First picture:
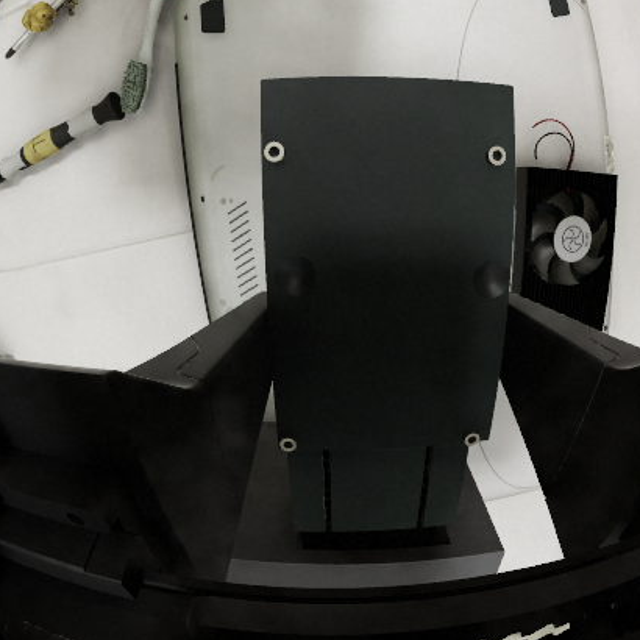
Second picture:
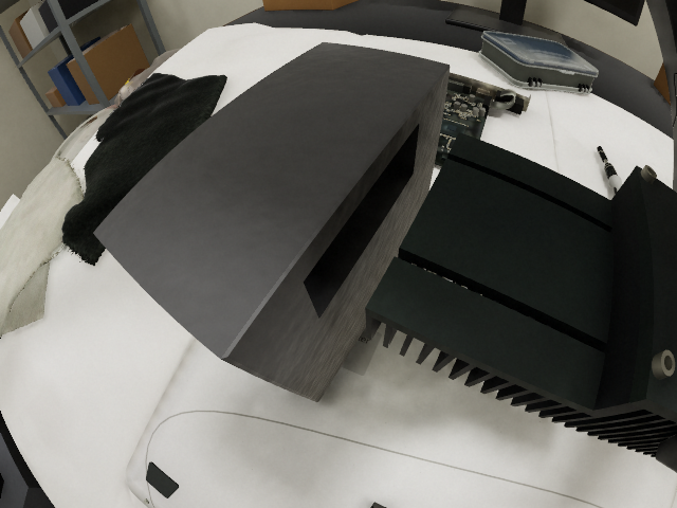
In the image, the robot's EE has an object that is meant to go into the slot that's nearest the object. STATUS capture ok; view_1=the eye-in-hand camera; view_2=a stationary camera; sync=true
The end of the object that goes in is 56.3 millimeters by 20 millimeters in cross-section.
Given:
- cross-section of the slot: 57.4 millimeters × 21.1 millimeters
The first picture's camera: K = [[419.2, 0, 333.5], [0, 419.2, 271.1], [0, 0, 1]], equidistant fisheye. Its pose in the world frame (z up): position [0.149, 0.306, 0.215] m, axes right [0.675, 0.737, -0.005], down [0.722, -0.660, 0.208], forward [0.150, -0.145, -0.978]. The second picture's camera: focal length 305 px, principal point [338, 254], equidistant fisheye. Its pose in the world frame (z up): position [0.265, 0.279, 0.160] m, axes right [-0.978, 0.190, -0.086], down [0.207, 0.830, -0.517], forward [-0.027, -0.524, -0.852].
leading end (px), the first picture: [373, 511]
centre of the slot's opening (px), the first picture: [372, 530]
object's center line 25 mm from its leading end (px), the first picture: [376, 460]
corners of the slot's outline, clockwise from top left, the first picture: [300, 511], [440, 507], [450, 544], [296, 549]
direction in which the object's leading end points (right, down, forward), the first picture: [0.01, 0.98, 0.22]
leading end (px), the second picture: [420, 225]
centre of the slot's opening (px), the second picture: [374, 211]
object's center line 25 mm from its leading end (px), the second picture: [513, 266]
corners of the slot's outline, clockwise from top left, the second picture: [419, 122], [413, 173], [319, 318], [303, 282]
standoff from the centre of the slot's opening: 12 mm
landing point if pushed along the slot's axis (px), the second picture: [375, 206]
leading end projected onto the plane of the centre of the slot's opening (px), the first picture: [371, 532]

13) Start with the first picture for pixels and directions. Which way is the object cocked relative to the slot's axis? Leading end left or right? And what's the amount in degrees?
1 degree right

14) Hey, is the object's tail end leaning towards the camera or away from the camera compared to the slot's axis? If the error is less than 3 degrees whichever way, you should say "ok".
ok

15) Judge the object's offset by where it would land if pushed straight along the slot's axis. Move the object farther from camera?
Yes

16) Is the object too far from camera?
No

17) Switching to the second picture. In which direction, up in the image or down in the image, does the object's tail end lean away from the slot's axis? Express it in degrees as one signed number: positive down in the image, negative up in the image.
-1

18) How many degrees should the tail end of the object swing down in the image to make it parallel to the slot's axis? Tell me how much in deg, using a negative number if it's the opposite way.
+1
